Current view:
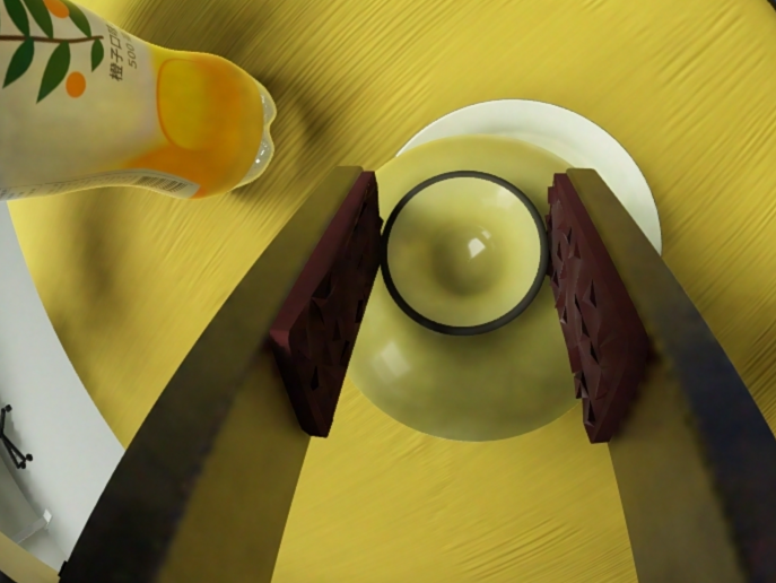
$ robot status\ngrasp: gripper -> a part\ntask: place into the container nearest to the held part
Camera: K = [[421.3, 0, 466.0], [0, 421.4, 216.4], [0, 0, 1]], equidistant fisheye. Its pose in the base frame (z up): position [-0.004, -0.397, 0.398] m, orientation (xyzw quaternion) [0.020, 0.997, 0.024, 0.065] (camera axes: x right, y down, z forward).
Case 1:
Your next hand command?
Swing the part's rear end 3° to the left and 21° toward the bottom of the picture, pivoting on its leading end. Shift the part 8.2 mm to the right and 2.8 mm toward the top of the picture. Then push it straight in.
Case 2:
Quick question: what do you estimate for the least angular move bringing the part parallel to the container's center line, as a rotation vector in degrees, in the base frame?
[-21, 4, 0]
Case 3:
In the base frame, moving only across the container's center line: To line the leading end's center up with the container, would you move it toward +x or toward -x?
-x
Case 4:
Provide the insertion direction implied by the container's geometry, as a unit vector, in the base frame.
[0.00, 0.00, -1.00]
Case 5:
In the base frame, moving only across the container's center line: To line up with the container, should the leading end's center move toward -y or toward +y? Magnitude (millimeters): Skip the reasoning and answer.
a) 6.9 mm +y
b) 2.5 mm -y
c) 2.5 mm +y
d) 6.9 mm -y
b
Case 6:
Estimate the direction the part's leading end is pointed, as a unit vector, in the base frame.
[0.06, 0.35, -0.93]
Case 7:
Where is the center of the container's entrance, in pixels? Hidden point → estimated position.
(511, 253)
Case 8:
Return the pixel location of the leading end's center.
(473, 280)
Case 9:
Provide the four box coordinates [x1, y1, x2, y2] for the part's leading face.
[322, 137, 630, 439]
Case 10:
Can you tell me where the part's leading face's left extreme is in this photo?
(323, 272)
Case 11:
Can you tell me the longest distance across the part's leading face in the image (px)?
309 px
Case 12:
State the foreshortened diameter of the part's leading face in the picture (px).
302 px
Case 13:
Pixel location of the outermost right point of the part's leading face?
(631, 282)
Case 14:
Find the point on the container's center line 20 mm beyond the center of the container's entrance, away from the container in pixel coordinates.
(510, 264)
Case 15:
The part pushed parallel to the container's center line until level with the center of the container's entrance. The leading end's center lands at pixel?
(483, 262)
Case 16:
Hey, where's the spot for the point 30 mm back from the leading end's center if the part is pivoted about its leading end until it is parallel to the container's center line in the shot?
(453, 316)
